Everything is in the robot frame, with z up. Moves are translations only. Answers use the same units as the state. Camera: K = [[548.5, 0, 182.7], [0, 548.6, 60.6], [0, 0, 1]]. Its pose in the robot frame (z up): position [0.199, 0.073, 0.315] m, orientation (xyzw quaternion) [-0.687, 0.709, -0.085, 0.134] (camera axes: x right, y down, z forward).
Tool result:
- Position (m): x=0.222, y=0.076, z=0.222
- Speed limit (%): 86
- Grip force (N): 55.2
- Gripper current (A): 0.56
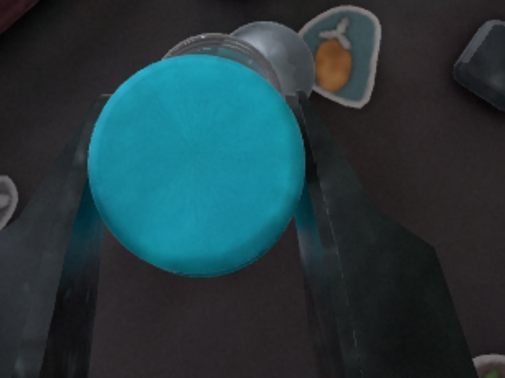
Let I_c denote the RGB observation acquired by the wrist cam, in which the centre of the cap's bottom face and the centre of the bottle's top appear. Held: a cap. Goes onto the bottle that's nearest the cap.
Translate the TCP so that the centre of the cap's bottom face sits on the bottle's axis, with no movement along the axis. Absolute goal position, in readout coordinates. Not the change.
x=0.237, y=0.073, z=0.222

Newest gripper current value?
0.56 A
